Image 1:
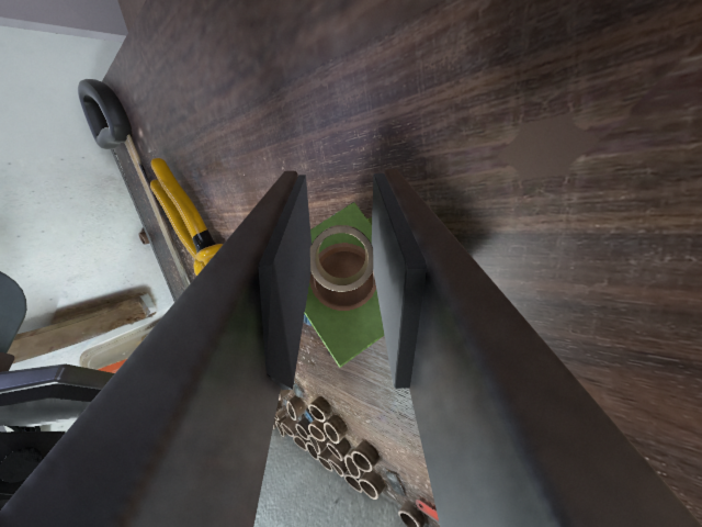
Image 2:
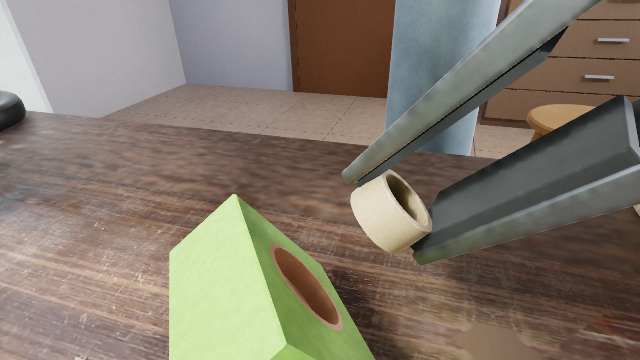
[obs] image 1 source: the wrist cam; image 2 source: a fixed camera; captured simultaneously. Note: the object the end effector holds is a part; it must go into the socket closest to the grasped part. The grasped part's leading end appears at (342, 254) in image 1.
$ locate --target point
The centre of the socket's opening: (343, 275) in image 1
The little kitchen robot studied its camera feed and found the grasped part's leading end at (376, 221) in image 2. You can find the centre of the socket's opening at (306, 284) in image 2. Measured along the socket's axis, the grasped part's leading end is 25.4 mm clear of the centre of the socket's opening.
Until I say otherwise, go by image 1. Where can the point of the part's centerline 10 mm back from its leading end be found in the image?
(341, 258)

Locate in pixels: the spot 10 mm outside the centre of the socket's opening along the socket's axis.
(343, 270)

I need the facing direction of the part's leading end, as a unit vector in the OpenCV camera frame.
[-0.02, -0.15, 0.99]

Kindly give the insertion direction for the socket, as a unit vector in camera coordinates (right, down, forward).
[0.01, 0.26, 0.97]

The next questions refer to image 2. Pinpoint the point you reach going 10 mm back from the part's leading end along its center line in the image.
(404, 200)

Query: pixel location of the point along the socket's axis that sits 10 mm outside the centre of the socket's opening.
(334, 259)

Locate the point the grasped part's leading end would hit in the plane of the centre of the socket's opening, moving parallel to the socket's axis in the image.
(307, 282)

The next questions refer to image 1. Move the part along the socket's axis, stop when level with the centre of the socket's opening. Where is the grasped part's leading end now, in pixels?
(344, 272)

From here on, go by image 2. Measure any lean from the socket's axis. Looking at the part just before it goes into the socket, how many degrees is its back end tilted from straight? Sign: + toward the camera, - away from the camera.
+23°

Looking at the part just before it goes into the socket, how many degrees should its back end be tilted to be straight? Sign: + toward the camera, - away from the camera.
-23°

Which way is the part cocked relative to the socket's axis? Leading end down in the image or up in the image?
up

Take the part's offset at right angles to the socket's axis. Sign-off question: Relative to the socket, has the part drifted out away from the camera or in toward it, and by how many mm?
Out away from the camera, 1.6 mm
